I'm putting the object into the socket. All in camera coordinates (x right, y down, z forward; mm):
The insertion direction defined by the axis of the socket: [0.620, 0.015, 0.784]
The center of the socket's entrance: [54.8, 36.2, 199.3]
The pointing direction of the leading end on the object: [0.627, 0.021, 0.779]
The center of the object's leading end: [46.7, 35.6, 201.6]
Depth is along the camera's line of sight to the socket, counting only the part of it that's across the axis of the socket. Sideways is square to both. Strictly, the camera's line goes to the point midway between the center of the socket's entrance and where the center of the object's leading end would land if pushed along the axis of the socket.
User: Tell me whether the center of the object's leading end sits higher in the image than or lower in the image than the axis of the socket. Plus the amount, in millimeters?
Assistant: higher, 3 mm

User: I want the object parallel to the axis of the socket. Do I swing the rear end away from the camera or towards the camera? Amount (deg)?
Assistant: towards, 0.3°

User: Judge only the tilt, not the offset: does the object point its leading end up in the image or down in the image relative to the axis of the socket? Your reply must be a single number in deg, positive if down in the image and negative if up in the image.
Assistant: +0.5

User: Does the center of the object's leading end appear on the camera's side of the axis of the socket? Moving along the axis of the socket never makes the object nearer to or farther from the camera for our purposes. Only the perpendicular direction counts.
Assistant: no
